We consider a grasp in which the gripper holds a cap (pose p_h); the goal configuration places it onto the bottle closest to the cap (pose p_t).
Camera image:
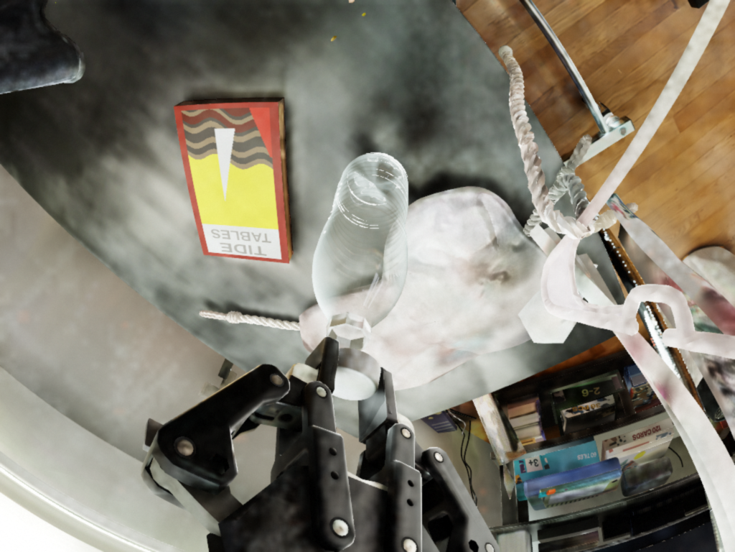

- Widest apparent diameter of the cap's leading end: 59 px
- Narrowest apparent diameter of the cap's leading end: 34 px
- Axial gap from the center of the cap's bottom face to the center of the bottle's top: 19 mm
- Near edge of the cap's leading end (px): (355, 348)
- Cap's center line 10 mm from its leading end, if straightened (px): (349, 382)

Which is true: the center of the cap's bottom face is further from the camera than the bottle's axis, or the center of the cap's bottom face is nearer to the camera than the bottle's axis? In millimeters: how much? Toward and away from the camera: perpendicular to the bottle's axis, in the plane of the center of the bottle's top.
Nearer, 2 mm

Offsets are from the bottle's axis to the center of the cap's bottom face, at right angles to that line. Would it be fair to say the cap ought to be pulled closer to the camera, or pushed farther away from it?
pushed
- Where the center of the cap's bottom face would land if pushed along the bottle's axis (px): (356, 338)
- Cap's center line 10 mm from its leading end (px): (348, 382)

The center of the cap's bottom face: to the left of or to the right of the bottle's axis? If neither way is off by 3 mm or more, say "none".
Right

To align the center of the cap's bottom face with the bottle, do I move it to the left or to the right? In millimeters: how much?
Left, 5 mm

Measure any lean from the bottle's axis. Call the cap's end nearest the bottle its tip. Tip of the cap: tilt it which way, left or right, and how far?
3° to the left

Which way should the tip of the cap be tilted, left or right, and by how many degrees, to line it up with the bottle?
Left, 3 degrees
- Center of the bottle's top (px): (347, 338)
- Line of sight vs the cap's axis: 55°
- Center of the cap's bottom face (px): (351, 366)
